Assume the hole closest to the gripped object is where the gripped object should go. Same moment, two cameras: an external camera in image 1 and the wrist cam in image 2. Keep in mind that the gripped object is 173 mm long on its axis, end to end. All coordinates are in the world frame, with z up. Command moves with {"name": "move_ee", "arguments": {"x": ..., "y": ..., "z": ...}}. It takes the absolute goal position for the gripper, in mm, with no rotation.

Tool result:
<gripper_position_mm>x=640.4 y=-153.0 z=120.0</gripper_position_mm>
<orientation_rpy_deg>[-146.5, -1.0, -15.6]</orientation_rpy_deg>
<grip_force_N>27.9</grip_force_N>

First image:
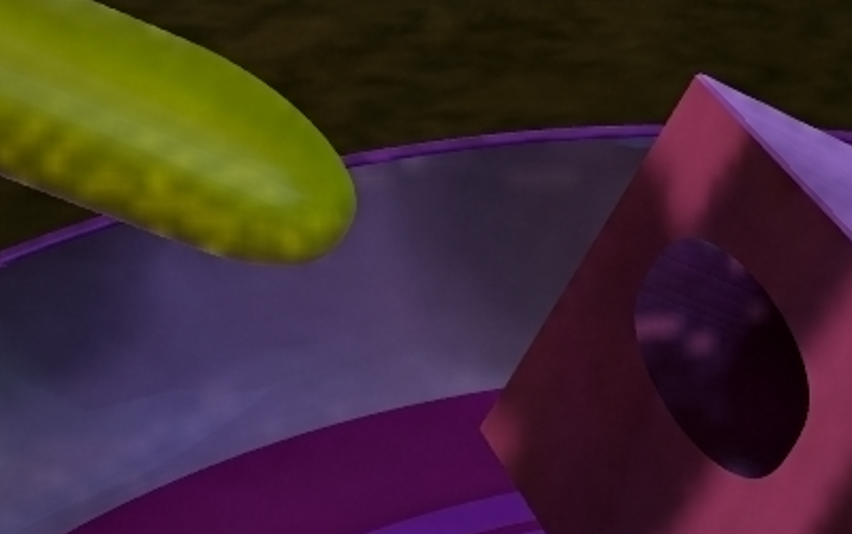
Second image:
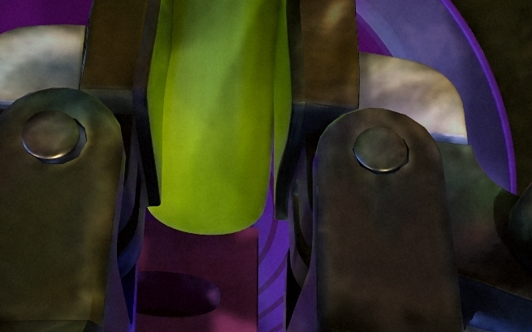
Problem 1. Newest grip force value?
27.9 N
